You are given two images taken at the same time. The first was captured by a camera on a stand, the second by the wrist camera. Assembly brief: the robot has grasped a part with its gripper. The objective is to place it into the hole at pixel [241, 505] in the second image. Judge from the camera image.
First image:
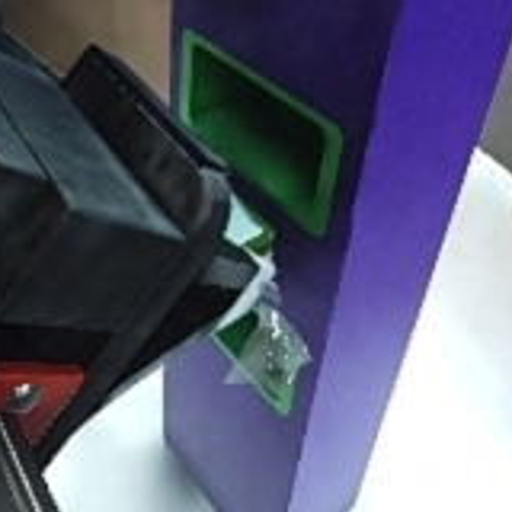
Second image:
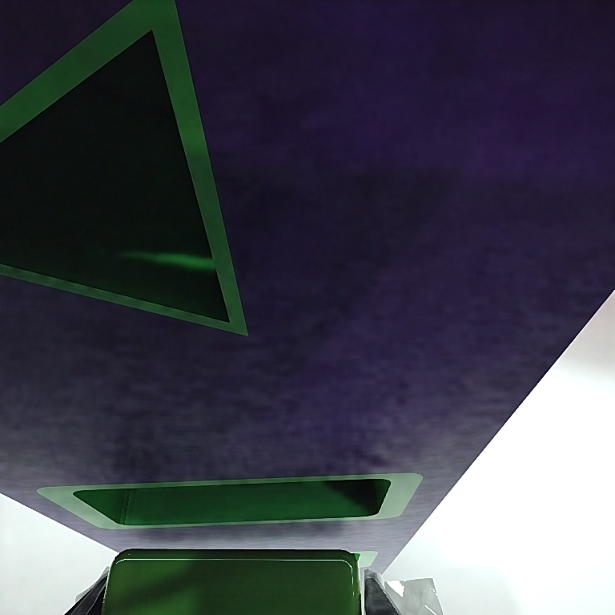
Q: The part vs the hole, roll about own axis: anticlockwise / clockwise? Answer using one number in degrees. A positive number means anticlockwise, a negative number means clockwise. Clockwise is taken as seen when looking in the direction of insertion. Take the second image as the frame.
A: -3
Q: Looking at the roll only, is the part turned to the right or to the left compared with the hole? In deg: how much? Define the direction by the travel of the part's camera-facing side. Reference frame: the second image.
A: Right, 3 degrees
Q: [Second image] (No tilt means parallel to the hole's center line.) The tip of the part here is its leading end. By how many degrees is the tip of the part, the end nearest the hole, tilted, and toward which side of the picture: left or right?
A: 2° to the right
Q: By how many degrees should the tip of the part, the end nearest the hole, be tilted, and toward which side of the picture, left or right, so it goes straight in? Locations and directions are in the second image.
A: 2° to the left
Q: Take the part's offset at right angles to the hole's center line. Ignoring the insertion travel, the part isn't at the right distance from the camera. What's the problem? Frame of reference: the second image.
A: It's too far from the camera.
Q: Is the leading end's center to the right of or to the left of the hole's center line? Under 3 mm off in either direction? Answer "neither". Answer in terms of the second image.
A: neither
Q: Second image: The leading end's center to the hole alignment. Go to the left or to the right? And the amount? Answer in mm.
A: 0 mm
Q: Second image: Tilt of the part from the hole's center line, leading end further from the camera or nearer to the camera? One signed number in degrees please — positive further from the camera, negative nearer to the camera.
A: -2
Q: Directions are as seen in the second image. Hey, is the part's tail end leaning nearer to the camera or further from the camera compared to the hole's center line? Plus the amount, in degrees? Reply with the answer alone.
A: Further, 2 degrees
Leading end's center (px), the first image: [220, 207]
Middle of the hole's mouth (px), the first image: [248, 127]
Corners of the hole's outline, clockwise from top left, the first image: [192, 40], [327, 130], [310, 224], [188, 125]
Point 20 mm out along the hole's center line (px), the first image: [172, 154]
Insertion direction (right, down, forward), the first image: [0.74, -0.28, 0.61]
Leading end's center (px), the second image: [240, 555]
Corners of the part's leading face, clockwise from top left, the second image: [113, 546], [356, 547], [344, 562], [142, 561]
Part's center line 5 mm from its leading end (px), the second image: [238, 584]
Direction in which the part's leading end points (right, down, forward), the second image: [0.00, -0.83, 0.55]
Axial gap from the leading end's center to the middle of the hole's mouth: 4 mm
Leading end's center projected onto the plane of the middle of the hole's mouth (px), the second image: [241, 534]
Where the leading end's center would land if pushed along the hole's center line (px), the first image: [232, 201]
